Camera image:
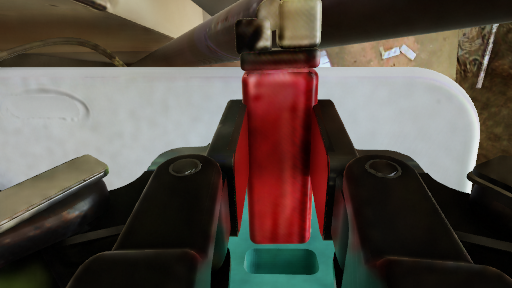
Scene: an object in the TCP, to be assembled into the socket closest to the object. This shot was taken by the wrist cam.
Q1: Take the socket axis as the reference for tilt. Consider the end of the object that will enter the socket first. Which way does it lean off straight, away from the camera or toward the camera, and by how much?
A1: Away from the camera, 8.9°
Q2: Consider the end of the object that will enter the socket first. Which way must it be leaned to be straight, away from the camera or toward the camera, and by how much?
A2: Toward the camera, 8.9°
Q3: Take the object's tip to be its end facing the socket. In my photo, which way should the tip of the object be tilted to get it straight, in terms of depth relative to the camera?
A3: Toward the camera
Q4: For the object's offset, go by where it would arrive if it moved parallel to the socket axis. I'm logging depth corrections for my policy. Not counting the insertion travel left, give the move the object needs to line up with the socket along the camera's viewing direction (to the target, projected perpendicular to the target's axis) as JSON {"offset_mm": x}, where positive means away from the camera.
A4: {"offset_mm": 3}
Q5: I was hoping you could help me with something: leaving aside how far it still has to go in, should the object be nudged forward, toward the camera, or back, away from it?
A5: back
